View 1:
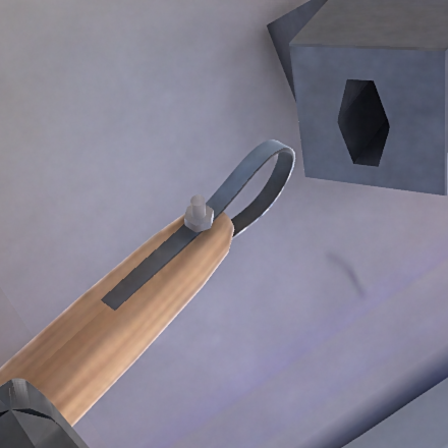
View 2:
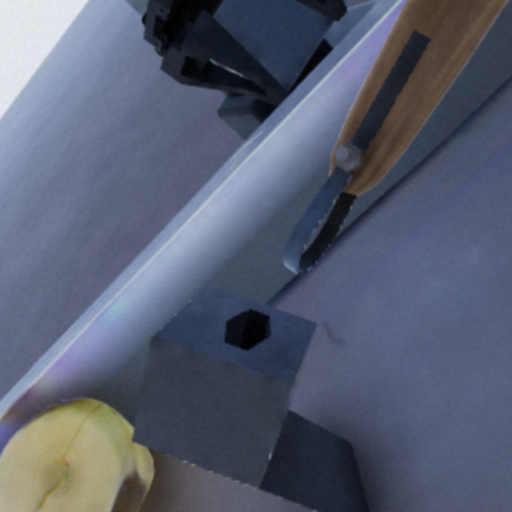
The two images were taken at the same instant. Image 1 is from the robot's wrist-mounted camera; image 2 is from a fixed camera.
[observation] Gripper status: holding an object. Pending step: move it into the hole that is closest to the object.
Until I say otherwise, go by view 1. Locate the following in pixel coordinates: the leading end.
(288, 154)

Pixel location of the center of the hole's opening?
(363, 124)

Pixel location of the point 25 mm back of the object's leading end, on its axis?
(215, 224)

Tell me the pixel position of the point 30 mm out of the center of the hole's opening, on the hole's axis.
(307, 198)

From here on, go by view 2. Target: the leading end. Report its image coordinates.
(293, 270)

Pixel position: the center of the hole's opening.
(248, 328)

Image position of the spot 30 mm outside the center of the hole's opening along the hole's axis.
(276, 224)

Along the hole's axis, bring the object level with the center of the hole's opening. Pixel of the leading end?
(271, 345)

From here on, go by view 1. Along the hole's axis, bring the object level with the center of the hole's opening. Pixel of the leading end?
(329, 103)

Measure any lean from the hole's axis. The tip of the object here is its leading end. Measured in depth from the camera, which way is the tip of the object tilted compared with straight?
Toward the camera

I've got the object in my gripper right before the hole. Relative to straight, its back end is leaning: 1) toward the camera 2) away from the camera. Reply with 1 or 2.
2

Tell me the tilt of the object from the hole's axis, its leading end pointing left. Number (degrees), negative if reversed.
-7

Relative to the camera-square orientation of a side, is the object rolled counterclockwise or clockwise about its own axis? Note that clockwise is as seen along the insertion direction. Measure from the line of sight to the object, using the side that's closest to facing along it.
counterclockwise

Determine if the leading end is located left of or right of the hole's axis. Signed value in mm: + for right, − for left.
-9

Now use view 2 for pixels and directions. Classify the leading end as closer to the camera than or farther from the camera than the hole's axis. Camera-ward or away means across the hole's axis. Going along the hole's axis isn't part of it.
closer

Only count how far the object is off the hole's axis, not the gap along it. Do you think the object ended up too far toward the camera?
Yes
